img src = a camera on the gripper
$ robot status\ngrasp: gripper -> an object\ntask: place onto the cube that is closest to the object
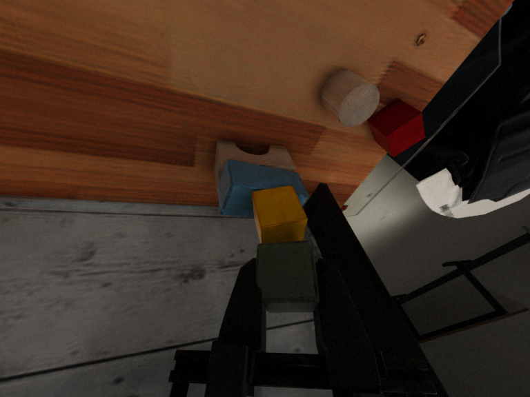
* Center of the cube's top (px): [283, 236]
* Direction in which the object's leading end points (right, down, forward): [0.03, -0.80, 0.60]
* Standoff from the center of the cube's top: 11 mm
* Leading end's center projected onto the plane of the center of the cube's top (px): [282, 235]
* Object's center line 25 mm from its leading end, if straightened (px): [302, 297]
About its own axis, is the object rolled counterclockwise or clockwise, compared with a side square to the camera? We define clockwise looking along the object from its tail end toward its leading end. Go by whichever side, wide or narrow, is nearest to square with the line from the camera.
Counterclockwise
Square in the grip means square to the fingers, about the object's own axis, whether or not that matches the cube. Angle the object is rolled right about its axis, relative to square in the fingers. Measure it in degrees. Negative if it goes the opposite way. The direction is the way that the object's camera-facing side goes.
-8
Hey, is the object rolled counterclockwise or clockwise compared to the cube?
Counterclockwise
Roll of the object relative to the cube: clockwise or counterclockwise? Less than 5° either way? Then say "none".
Counterclockwise
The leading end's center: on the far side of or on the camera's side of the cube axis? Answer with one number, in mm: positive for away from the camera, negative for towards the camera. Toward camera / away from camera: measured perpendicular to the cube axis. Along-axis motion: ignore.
-2
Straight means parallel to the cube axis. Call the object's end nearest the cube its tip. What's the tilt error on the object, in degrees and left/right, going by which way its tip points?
15° right
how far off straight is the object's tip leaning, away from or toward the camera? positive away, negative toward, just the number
-2°
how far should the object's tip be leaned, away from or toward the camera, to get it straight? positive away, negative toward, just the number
+2°
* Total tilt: 16°
